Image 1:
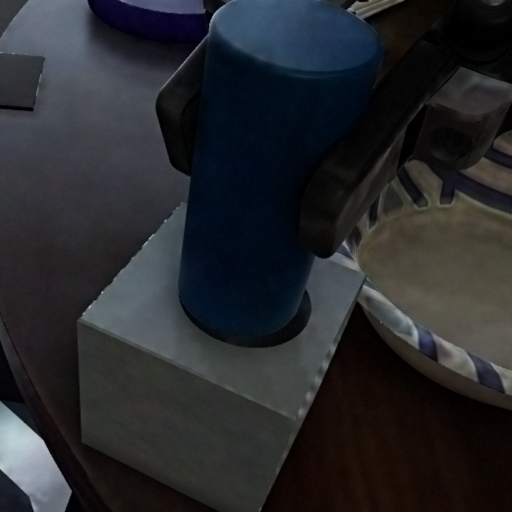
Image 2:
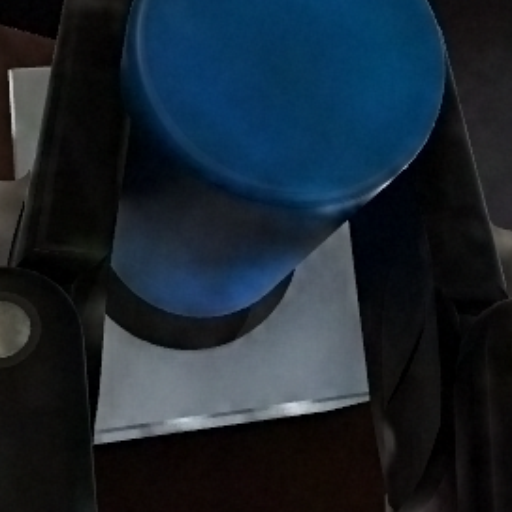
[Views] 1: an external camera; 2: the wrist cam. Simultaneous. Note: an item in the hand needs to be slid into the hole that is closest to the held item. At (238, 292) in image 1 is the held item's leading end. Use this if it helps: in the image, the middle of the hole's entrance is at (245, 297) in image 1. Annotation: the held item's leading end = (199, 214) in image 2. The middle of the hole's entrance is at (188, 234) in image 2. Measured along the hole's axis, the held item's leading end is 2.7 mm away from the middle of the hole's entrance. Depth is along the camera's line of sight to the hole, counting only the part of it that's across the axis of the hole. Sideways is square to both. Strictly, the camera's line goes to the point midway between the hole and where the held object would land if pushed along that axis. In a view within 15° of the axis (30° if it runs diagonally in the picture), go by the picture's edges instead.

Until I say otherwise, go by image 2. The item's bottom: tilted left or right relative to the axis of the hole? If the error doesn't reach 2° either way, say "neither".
neither

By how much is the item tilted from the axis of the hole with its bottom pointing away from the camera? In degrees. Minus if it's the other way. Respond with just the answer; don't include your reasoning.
-1

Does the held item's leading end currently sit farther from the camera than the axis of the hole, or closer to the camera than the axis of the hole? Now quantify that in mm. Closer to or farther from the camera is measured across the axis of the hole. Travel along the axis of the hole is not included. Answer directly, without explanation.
farther, 2.5 mm

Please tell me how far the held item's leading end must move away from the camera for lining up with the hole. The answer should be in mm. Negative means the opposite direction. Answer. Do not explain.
-2.5
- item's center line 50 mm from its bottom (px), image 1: (284, 88)
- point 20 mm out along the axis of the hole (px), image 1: (261, 231)
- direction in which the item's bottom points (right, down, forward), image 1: [-0.09, 0.61, 0.79]
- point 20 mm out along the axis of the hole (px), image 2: (209, 199)
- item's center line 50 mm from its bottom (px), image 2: (269, 85)
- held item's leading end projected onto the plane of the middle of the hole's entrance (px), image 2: (196, 219)
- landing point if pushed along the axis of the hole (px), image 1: (236, 300)
